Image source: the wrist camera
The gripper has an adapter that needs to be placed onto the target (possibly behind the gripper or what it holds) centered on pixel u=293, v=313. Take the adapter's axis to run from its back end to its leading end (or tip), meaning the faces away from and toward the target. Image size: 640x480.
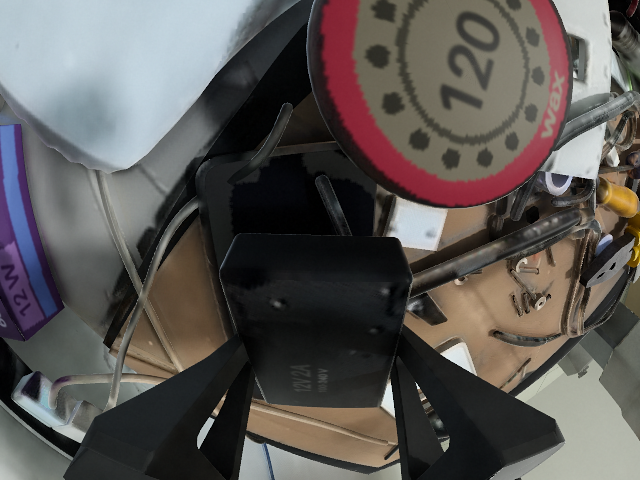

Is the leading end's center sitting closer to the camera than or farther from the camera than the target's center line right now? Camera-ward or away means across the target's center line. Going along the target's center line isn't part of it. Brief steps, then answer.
Leading end at [324, 326], target at [293, 313]
Gap along the axis ≈ 22.6 mm
Pushed straight on, it lands at [319, 295]
Its miss has a component of 15.7 px closer to the camera
Scale that way ≈ 1.58 px/mm
Offset = 15.7 / 1.58 = 9.9 mm
=> closer
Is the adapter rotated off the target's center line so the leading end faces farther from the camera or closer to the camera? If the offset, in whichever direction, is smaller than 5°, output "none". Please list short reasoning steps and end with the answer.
If it were straight, the adapter would be seen about 42° from end-on
It's seen about 52° from end-on
Its back end leans 52 - 42 = 10° farther from the camera, so its leading end points closer to the camera
=> closer
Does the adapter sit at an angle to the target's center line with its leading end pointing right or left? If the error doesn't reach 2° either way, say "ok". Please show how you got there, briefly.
Leading end at [324, 326]
20 mm back along its center line: [324, 367]
If it were straight, that would be at [330, 362]
The difference has a component of 6.5 px left
At about 2.7 px/mm, that's 6.5 / 2.7 = 2.4 mm
Its back end leans asin(2.4 / 20) = 7° that way, so its leading end points right
=> right
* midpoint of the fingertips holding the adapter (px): [323, 334]
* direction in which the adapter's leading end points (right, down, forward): [0.02, -0.56, 0.83]
